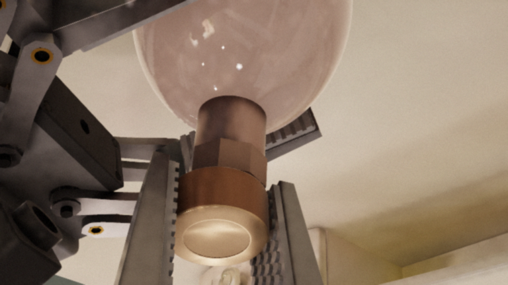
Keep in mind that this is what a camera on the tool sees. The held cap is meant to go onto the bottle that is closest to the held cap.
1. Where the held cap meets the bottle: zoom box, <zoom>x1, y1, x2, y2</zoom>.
<zoom>130, 130, 280, 280</zoom>
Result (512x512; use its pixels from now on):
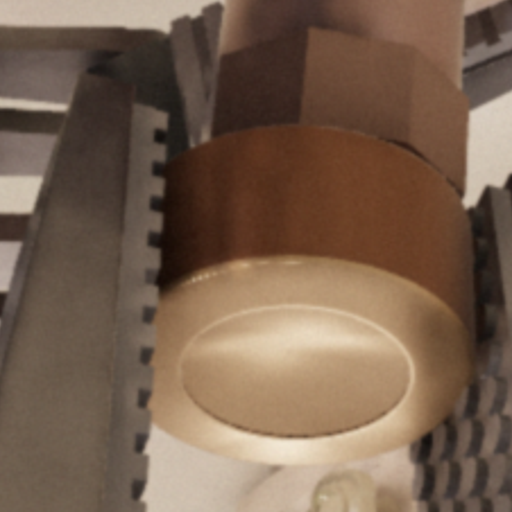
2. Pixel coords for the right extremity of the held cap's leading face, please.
(470, 241)
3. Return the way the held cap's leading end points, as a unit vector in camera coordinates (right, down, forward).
[-0.01, -0.72, 0.69]
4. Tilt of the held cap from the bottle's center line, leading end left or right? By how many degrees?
left, 3 degrees
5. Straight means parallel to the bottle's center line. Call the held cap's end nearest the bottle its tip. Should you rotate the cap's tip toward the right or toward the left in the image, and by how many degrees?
Toward the right, 3°
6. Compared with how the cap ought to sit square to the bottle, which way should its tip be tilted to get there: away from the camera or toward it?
Toward it
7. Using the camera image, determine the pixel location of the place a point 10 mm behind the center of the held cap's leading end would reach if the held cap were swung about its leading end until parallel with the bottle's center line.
(290, 337)
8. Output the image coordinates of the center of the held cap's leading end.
(300, 232)
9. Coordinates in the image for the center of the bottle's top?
(326, 200)
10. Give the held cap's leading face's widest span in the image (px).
343 px
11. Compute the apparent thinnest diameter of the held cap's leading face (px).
212 px
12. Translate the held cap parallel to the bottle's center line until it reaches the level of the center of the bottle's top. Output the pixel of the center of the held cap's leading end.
(303, 198)
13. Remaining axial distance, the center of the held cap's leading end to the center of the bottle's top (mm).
3.4 mm
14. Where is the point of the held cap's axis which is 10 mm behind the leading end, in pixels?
(297, 328)
